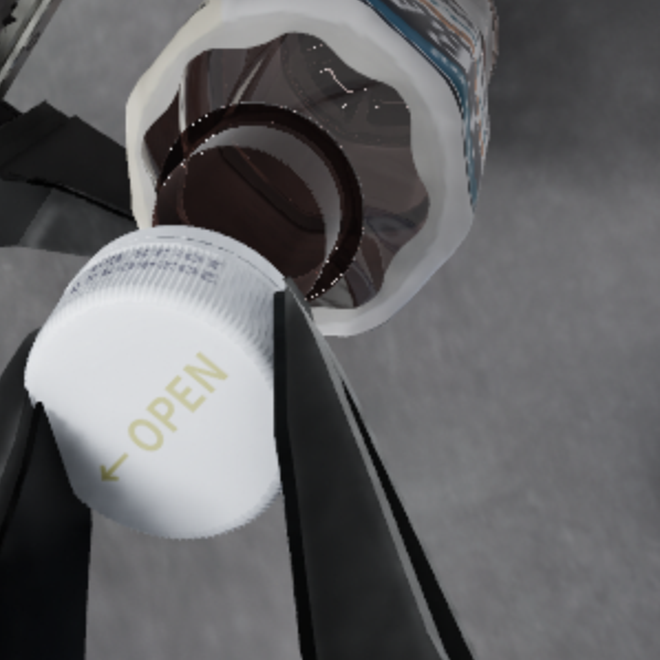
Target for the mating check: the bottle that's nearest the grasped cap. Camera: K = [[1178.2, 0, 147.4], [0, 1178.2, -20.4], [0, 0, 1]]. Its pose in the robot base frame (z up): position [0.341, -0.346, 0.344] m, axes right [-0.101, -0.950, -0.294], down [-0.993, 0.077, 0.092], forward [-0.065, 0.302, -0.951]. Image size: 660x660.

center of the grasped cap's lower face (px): (188,343)
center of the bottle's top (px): (236,234)
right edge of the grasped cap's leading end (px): (318,357)
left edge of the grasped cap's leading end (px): (66,330)
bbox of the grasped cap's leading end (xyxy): [67, 224, 317, 457]
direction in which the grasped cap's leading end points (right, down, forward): [0.27, -0.24, 0.93]
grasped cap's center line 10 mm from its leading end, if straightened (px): (164,379)
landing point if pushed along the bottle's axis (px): (237,271)
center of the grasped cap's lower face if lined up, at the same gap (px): (187,300)
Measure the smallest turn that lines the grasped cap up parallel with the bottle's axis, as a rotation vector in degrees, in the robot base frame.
[0, 9, 0]
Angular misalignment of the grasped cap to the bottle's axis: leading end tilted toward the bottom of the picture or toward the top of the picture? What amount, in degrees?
9° up
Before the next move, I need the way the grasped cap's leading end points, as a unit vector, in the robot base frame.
[0.15, 0.01, -0.99]
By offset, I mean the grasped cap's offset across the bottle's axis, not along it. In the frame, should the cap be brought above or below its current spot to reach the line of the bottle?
Above
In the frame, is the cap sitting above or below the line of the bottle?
Below
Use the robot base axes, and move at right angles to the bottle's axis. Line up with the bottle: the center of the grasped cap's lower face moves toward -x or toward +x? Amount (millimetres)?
5 mm +x
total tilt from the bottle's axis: 9°
